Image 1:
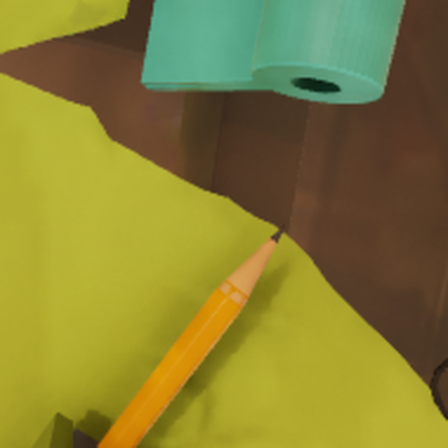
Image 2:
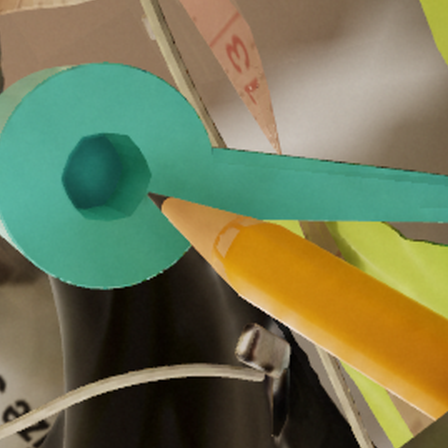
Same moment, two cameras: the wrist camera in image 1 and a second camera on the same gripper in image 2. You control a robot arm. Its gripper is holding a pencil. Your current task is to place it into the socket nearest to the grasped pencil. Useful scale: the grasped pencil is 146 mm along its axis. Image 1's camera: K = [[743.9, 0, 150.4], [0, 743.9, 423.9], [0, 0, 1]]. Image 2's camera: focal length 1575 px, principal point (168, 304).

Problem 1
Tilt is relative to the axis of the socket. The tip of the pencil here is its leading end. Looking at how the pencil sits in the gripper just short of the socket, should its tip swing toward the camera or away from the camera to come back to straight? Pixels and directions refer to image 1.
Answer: Its tip should swing 1.9° away from the camera.

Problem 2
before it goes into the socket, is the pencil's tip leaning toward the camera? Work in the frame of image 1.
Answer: yes

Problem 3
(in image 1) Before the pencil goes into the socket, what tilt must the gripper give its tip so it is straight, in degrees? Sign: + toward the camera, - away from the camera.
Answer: -1.9°

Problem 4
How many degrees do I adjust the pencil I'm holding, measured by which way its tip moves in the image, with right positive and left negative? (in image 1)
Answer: -26.2°

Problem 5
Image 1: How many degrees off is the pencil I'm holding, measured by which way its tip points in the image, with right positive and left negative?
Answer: 26.2°
